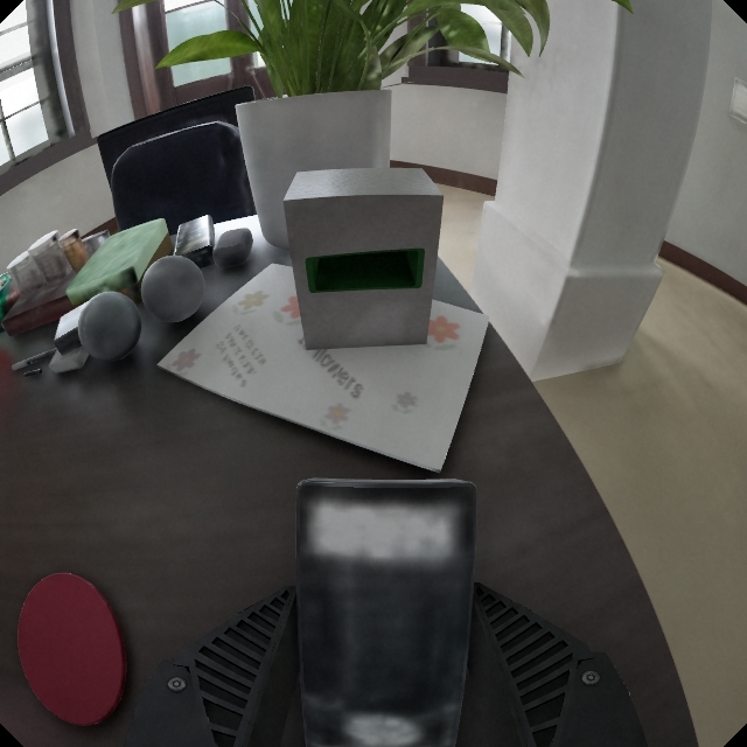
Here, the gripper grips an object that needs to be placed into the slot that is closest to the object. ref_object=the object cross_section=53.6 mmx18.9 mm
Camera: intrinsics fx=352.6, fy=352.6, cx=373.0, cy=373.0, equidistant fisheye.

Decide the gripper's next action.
Tilt the object's rear end 6.2 deg right and 28.6 deg closer to the camera, pivoting on its leading end. Then slide it straight in.
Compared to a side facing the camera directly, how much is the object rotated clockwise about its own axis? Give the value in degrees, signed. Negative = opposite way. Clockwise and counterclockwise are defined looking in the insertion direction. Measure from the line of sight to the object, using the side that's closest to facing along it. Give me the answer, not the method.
+1.7
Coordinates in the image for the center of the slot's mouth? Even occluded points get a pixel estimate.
[365, 270]
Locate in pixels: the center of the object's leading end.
[385, 481]
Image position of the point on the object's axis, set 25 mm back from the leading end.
[384, 558]
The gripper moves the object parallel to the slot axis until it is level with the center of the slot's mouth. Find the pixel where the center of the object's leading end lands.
[364, 270]
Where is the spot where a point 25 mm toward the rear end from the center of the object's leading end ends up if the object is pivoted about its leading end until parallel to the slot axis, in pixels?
[393, 558]
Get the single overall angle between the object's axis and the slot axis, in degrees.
29.2
